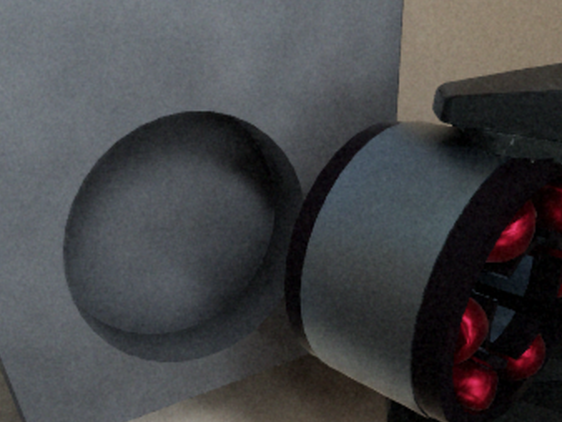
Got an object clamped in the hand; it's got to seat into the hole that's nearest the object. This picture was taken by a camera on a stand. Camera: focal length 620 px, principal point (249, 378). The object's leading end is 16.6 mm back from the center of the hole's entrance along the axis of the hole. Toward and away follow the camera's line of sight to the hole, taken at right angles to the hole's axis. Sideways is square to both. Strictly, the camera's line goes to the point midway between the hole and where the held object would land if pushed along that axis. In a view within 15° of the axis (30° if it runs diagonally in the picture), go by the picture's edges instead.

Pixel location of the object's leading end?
(371, 249)
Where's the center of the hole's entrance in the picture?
(194, 249)
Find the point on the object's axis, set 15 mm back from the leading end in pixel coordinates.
(461, 280)
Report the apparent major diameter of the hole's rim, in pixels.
263
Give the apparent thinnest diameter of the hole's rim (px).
229
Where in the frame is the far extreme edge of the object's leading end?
(415, 294)
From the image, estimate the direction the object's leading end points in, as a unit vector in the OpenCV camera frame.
[-0.66, -0.40, 0.64]
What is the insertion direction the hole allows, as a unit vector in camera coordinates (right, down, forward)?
[-0.45, -0.51, 0.73]
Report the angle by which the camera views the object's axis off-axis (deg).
55
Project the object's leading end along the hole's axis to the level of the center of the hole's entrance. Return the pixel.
(310, 213)
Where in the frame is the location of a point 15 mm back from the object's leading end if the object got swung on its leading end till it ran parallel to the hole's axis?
(441, 291)
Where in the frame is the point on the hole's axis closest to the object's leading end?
(242, 293)
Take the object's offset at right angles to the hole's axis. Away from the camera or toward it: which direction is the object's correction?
Toward the camera.
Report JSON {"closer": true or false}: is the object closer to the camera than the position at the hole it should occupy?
{"closer": false}
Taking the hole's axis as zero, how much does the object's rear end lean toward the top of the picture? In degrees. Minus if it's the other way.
11
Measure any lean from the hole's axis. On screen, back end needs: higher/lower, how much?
Lower, 11°
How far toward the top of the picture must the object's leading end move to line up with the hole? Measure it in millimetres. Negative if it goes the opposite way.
-15
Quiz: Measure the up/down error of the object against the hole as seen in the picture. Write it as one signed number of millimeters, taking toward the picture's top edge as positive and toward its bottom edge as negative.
+15 mm
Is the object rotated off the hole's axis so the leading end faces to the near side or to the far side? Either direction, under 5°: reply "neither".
near side
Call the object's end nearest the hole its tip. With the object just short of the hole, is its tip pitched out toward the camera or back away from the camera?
Out toward the camera
